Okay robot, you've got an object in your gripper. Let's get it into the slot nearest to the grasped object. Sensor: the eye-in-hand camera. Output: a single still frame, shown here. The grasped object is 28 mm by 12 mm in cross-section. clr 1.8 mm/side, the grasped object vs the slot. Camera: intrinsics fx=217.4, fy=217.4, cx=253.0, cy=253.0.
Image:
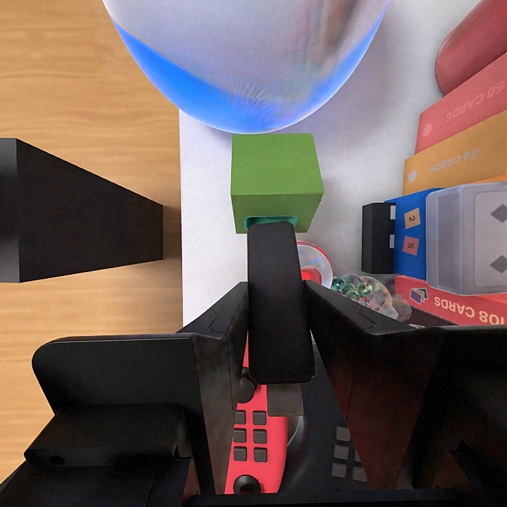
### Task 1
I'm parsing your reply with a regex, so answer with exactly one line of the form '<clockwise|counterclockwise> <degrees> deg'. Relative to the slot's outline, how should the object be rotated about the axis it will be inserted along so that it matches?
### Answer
clockwise 8 deg

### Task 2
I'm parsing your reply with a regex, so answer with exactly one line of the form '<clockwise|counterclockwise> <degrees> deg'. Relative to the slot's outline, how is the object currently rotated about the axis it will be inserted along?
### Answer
counterclockwise 8 deg

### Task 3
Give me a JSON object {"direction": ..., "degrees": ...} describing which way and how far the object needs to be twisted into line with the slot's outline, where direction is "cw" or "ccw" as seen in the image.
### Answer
{"direction": "cw", "degrees": 8}

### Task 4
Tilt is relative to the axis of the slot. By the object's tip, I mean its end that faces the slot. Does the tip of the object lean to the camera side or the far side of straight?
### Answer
It leans to the far side, by 7°.

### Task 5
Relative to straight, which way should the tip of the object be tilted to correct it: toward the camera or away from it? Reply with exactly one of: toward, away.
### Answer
toward

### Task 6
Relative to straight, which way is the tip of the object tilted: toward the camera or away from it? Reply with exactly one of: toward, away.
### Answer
away

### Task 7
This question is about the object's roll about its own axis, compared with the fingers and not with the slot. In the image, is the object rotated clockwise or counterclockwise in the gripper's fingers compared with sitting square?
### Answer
counterclockwise

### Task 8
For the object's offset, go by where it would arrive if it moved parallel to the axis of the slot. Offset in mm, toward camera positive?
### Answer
9 mm

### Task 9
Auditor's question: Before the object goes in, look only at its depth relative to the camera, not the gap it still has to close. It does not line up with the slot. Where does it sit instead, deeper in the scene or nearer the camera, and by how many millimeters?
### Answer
Nearer the camera, 9 mm
